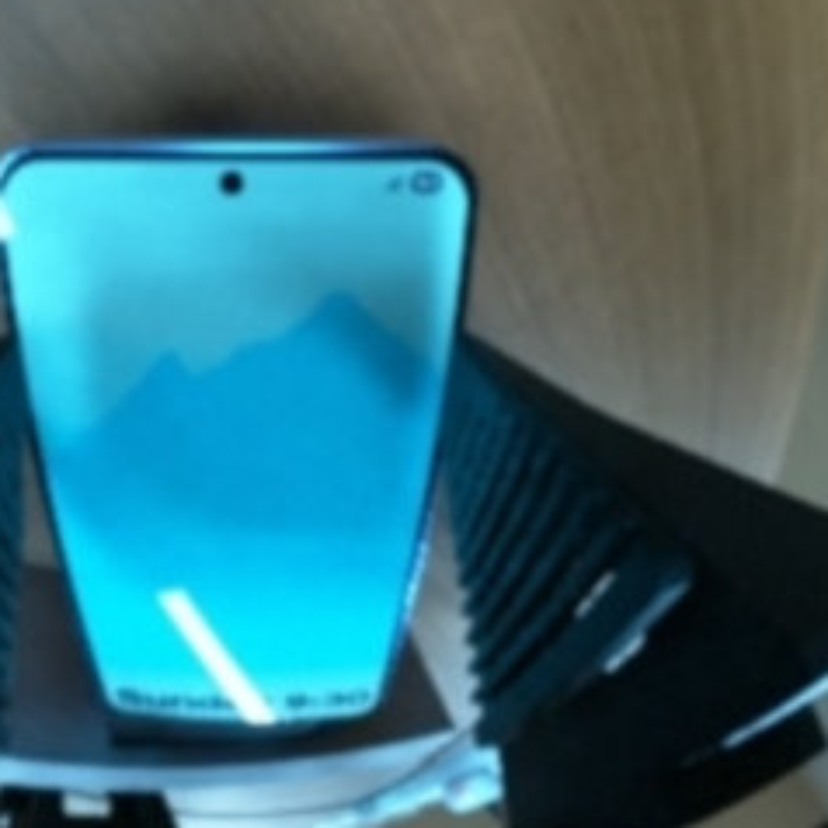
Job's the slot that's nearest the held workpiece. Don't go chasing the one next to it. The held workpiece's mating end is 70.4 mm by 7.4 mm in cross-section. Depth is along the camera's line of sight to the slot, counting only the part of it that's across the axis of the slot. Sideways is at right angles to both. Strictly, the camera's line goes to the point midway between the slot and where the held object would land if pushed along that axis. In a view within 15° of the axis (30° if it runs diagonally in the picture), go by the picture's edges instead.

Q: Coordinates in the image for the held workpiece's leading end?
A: (241, 710)
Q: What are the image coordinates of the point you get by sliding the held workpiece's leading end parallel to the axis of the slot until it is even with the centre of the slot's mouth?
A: (220, 727)
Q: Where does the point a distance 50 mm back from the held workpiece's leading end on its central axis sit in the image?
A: (239, 605)
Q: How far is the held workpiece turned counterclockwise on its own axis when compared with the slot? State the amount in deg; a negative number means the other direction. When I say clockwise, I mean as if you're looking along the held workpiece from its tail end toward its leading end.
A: -15
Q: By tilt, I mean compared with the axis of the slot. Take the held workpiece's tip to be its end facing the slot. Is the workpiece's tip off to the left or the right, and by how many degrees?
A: The right, 21°
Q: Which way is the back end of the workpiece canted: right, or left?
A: It's canted left.
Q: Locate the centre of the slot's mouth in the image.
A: (235, 730)
